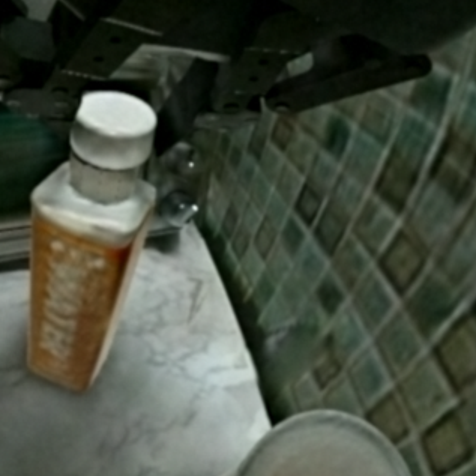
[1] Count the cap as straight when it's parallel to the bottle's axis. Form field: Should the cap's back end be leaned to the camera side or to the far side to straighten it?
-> The back end should be leaned 11° to the far side.
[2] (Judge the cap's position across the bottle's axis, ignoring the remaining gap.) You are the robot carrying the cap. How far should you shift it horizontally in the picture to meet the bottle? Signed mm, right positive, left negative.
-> -1.7 mm
